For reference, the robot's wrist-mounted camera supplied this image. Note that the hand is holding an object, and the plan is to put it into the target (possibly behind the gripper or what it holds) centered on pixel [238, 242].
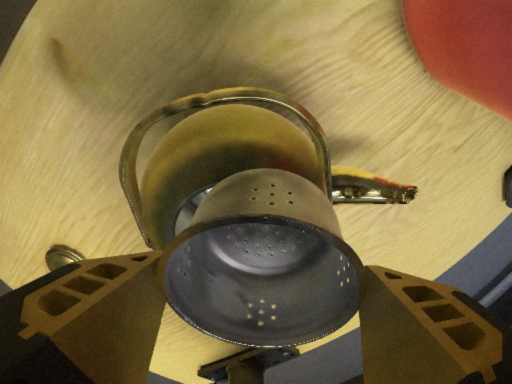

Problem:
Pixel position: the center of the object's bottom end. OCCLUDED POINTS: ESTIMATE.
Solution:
(266,228)

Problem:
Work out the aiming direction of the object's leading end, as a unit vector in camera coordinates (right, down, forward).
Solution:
[0.08, -0.49, 0.87]

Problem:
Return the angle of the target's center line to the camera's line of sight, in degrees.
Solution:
41°

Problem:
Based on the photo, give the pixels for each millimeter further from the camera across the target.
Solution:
1.4

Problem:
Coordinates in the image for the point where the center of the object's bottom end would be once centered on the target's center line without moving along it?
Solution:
(239,259)

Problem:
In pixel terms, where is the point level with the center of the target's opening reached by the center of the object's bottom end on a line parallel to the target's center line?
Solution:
(263,211)

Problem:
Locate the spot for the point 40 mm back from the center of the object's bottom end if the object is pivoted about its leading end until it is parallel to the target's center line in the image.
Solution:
(279,296)

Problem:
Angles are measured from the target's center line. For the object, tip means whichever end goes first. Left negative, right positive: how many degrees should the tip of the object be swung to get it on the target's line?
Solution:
-9°

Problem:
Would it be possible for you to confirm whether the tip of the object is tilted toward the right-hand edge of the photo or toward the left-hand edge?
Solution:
It is tilted toward the right-hand edge.

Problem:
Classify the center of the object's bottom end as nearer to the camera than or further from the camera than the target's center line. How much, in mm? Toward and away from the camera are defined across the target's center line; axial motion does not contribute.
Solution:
nearer, 19 mm

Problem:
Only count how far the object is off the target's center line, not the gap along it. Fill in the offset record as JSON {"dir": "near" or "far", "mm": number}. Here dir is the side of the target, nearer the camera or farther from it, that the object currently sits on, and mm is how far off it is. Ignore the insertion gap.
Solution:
{"dir": "near", "mm": 19}

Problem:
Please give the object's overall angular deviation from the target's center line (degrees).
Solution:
9°
